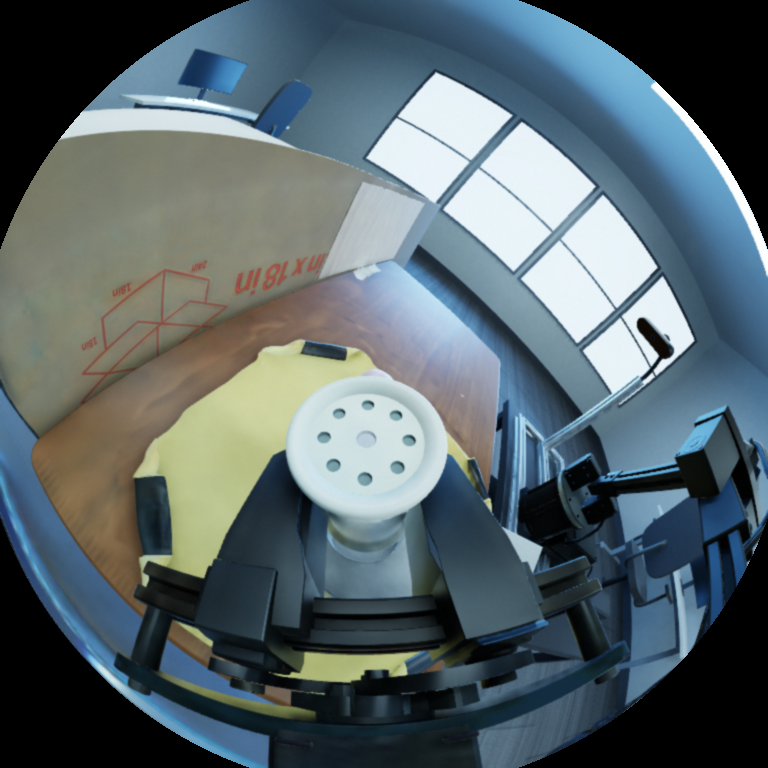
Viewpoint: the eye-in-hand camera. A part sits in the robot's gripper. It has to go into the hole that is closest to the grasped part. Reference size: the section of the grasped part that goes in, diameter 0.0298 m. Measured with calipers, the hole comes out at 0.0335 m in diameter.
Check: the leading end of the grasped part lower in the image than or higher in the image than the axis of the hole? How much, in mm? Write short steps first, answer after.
Leading end at (367, 509), hole at (365, 522)
Gap along the axis ≈ 22.6 mm
Pushed straight in, it lands at (366, 522)
Its miss has a component of 0.6 px up in the image
Scale that way ≈ 2.32 px/mm
Offset = 0.6 / 2.32 = 0.3 mm
Answer: 0.3 mm higher

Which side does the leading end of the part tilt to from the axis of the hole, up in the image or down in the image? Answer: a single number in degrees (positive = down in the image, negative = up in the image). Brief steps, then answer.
Leading end at (367, 509)
30 mm back along its center line: (366, 476)
If it were straight, that would be at (369, 480)
The difference has a component of 4.2 px up in the image
At about 3.87 px/mm, that's 4.2 / 3.87 = 1.1 mm
Its tail end leans asin(1.1 / 30) = 2° that way, so its leading end points down in the image
Answer: 2
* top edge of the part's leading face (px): (368, 469)
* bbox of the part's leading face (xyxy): [323, 470, 411, 552]
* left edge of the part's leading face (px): (323, 507)
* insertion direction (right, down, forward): [-0.07, 0.63, 0.77]
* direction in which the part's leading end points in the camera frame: [-0.05, 0.66, 0.75]
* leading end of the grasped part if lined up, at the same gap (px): (366, 510)
